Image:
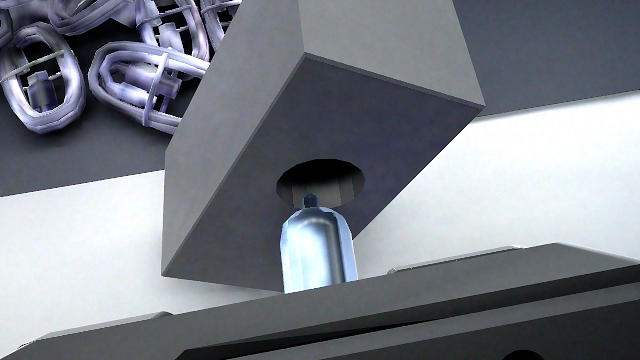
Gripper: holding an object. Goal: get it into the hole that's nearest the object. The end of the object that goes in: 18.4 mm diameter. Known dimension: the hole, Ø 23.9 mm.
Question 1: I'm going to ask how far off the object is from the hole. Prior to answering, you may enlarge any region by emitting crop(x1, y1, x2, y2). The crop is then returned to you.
crop(200, 130, 410, 340)
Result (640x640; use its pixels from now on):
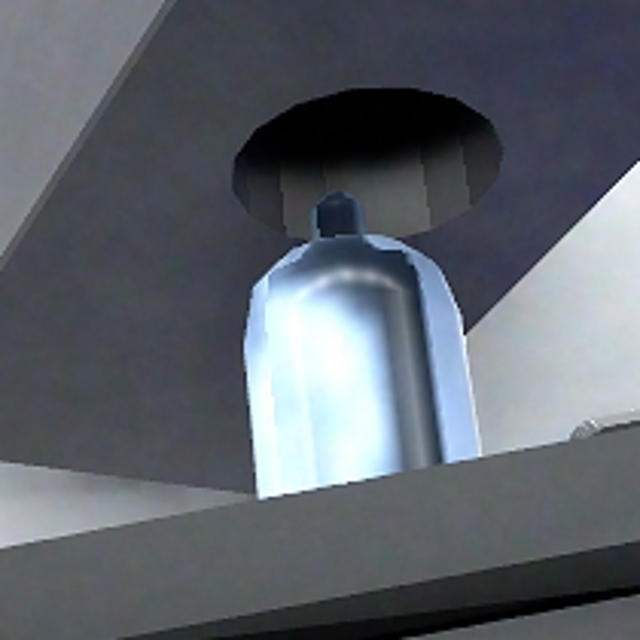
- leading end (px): (335, 195)
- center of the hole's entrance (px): (367, 169)
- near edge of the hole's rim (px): (359, 87)
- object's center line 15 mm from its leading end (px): (355, 359)
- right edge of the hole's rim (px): (504, 153)
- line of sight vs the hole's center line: 56 degrees
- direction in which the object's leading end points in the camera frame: [-0.12, -0.90, 0.42]
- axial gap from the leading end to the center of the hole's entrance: 3.8 mm
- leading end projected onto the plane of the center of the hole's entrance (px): (331, 159)
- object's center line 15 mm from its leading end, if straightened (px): (352, 346)
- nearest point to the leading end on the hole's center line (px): (372, 205)
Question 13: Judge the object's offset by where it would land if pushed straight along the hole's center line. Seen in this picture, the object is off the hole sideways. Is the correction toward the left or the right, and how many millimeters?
Toward the right, 3.1 mm
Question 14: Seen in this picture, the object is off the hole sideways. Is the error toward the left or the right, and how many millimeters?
Toward the left, 3.1 mm
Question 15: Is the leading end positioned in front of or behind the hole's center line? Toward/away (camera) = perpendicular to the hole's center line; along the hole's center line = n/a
in front
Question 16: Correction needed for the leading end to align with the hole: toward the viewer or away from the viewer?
away
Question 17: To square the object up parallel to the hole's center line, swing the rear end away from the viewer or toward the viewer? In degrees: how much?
10 degrees toward
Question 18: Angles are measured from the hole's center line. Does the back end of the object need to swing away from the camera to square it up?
No
